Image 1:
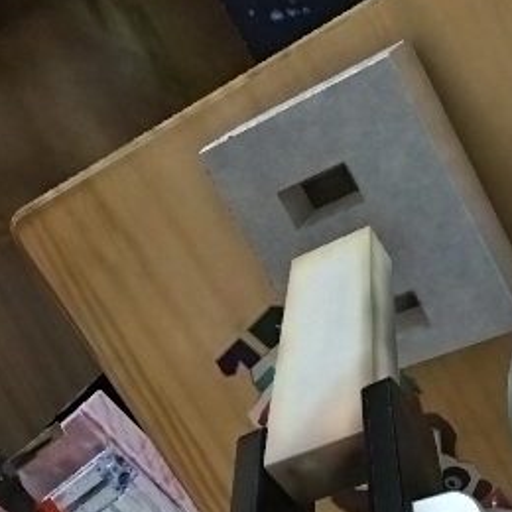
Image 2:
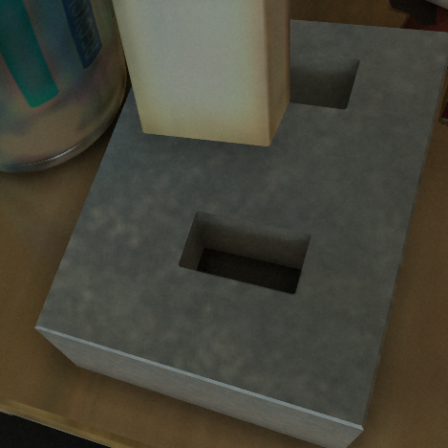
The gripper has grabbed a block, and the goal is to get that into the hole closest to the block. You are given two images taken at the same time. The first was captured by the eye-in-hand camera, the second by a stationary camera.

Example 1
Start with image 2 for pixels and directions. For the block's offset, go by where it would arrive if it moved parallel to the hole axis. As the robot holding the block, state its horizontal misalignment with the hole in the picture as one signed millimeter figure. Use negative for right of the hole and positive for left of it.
+3.4 mm

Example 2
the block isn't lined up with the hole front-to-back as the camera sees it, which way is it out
back, away from the camera

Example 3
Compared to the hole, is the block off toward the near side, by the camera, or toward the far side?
Toward the far side, 16.4 mm.

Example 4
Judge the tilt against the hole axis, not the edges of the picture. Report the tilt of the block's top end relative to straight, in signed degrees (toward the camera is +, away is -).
-16°

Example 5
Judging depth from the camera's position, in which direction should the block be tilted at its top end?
Toward the camera's position

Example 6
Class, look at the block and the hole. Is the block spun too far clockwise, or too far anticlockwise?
clockwise
